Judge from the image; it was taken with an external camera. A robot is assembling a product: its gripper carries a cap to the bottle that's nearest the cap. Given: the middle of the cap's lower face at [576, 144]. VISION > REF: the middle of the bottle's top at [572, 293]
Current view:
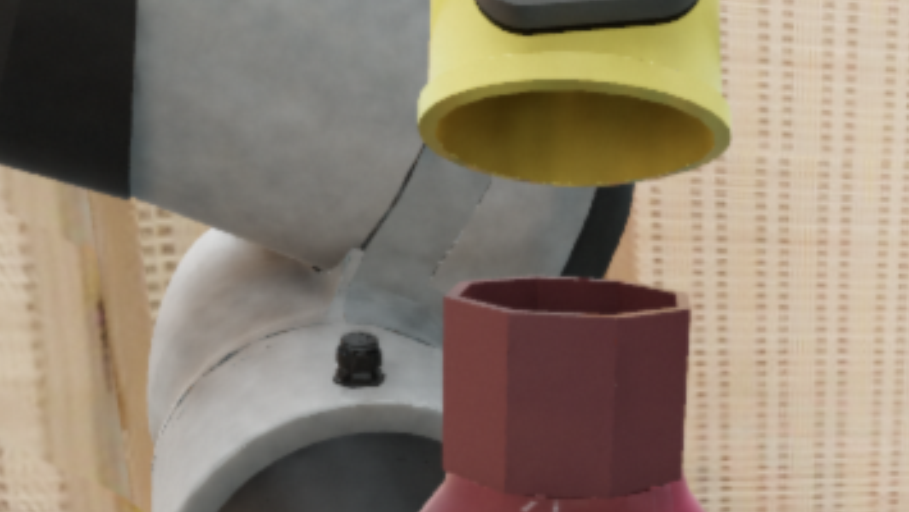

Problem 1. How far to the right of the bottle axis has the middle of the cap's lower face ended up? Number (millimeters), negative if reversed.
0.0
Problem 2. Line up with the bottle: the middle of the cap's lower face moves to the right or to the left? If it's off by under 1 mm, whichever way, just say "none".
none
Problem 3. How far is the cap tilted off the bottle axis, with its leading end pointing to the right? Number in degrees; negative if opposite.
1
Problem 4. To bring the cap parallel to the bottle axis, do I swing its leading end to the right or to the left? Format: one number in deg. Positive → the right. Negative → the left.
-1
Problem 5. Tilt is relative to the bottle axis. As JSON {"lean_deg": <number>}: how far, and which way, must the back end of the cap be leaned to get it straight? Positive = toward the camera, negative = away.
{"lean_deg": 21}
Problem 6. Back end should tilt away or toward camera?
toward
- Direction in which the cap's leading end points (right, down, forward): [0.01, 0.99, -0.12]
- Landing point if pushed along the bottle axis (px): [572, 295]
